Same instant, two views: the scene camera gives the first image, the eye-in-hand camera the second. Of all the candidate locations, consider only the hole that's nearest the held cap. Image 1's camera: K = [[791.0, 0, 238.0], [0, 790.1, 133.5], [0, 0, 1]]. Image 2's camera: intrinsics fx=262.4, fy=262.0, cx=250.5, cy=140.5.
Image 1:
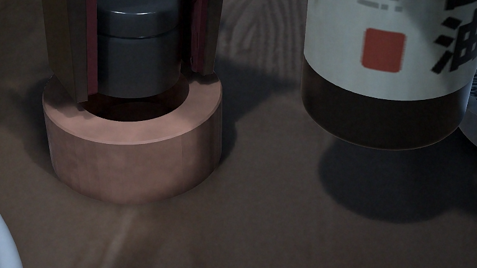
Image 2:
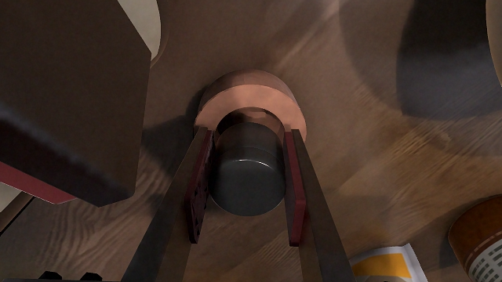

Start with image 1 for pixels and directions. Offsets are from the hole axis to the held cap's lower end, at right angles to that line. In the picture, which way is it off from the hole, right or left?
left
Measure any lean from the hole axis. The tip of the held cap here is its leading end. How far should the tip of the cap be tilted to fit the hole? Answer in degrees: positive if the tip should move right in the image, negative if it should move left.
+5°
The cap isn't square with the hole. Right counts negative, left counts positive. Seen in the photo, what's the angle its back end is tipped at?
-5°
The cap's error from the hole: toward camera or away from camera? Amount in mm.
Away from camera, 4.2 mm.
